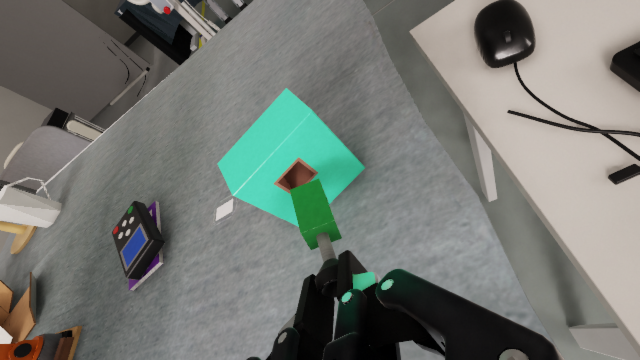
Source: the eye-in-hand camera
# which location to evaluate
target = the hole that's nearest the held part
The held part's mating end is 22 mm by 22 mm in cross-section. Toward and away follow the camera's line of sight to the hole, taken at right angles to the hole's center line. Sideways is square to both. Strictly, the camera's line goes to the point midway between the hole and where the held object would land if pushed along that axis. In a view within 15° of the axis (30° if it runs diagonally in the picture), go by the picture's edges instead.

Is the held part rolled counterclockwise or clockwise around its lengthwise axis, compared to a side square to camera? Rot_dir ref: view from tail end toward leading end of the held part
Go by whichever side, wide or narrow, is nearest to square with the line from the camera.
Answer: counterclockwise
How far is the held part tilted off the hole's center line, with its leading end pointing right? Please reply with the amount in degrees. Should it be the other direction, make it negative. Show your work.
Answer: Leading end at (308, 193)
50 mm back along its center line: (327, 252)
If it were straight, that would be at (347, 243)
The difference has a component of 21.2 px left
At about 1.66 px/mm, that's 21.2 / 1.66 = 12.8 mm
Its tail end leans asin(12.8 / 50) = 15° that way, so its leading end points right
Answer: 15
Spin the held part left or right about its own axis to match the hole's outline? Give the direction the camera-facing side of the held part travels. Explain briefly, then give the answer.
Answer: Across its leading end, its midline runs from (294, 199) to (322, 187)
Matched to the hole, that would run from (297, 201) to (320, 185)
So it's rolled about 20° right
Answer: left
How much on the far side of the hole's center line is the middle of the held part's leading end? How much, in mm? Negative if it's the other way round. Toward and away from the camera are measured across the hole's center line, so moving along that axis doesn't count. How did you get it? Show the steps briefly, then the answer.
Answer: Leading end at (308, 193), hole at (296, 178)
Gap along the axis ≈ 21.4 mm
Pushed straight in, it lands at (295, 176)
Its miss has a component of 1.6 px toward the camera
Scale that way ≈ 0.9 px/mm
Offset = 1.6 / 0.9 = 1.8 mm
Answer: -1.8
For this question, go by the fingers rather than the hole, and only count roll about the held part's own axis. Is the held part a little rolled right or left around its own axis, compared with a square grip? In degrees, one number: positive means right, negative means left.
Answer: 20
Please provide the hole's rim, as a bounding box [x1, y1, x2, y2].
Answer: [277, 160, 314, 193]
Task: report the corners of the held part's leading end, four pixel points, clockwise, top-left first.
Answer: (289, 189), (318, 178), (326, 197), (299, 207)
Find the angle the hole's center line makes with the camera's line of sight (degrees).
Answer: 46
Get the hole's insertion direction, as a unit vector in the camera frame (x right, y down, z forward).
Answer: [-0.49, -0.58, 0.65]
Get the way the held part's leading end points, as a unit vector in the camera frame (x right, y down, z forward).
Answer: [-0.25, -0.67, 0.70]
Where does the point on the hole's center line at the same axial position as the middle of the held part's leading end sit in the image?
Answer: (309, 194)
